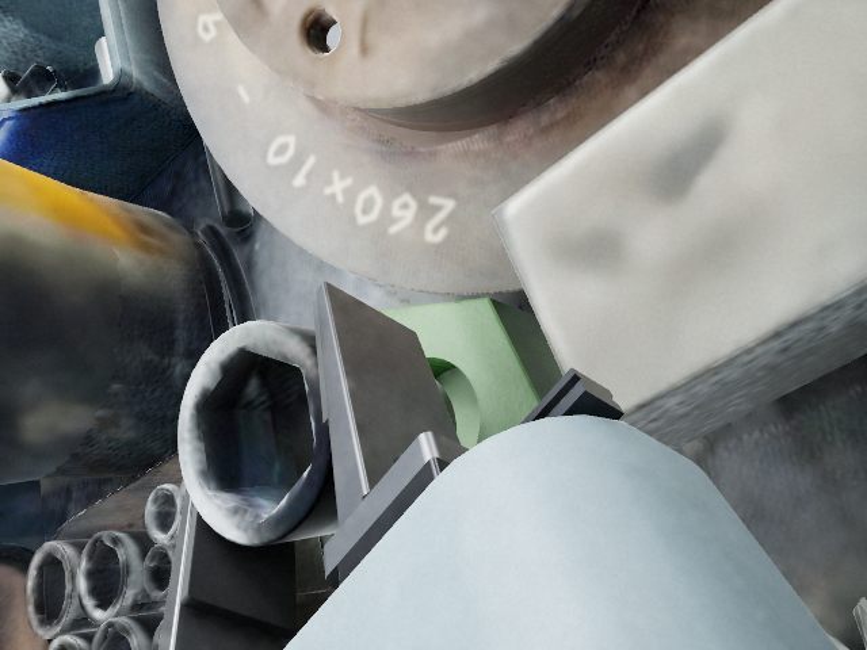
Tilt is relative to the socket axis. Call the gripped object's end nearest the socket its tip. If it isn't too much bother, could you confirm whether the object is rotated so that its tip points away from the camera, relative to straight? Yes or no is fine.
Yes
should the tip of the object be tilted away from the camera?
no
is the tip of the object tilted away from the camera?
yes
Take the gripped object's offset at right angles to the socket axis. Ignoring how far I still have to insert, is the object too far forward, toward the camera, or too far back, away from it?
It's too far forward.
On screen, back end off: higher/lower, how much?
Lower, 4°
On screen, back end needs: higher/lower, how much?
Higher, 4°
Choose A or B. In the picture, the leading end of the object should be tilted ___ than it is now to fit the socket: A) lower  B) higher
A
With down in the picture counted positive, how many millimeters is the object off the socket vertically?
3.4 mm
